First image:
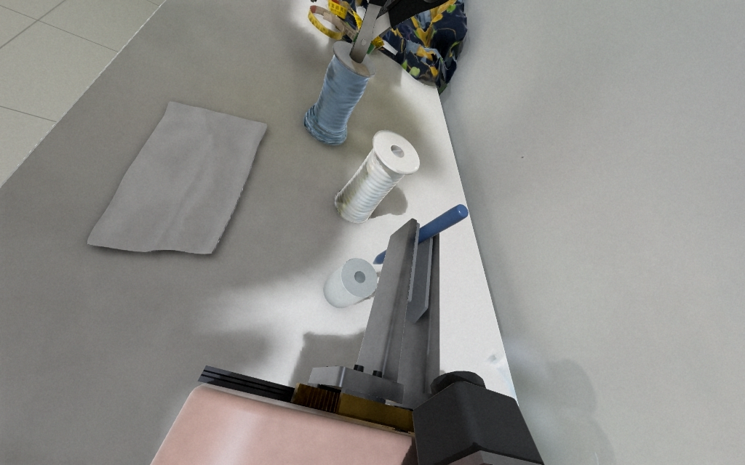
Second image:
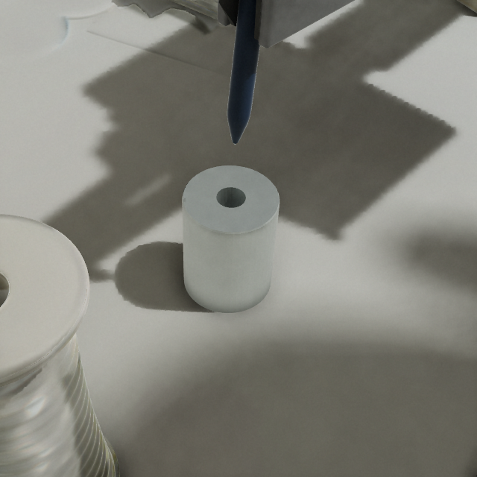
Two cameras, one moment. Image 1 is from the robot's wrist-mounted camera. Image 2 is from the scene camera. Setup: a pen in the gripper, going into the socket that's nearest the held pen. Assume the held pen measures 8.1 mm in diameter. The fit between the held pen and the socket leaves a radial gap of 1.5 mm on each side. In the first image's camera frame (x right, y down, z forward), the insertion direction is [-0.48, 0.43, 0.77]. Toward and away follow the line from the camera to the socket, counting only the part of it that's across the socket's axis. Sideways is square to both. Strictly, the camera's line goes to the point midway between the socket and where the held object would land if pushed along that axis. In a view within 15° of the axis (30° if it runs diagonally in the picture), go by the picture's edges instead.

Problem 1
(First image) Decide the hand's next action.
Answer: Swing the pen's tail end 2 deg toward the top of the picture and 4 deg away from the viewer, pivoting on its leading end. Move the pen 3 mm toward the bottom of the picture. Then guide it straight in.
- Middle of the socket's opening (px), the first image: [359, 277]
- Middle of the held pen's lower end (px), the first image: [373, 263]
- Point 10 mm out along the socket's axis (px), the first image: [364, 273]
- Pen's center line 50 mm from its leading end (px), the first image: [407, 243]
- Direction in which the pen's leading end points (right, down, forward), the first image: [-0.45, 0.37, 0.82]
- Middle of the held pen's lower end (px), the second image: [234, 144]
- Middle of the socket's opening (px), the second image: [231, 197]
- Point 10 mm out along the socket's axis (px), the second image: [231, 178]
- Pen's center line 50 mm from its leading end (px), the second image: [251, 13]
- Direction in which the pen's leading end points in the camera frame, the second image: [-0.10, 0.72, 0.69]
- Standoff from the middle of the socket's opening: 29 mm
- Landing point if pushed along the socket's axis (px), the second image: [232, 203]
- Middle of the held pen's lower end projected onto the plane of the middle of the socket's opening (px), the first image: [358, 274]

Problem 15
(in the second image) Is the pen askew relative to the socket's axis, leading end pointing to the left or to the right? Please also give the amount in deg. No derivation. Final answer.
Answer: Left, 4 deg

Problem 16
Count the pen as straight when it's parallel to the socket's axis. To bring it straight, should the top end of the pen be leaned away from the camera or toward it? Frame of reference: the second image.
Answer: Lean it 3 degrees toward the camera.

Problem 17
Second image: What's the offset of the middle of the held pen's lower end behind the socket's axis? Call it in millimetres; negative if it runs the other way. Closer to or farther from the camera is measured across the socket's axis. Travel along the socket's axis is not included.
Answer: -3

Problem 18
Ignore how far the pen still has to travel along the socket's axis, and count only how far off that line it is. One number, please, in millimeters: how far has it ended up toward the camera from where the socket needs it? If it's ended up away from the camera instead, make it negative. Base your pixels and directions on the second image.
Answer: +3 mm
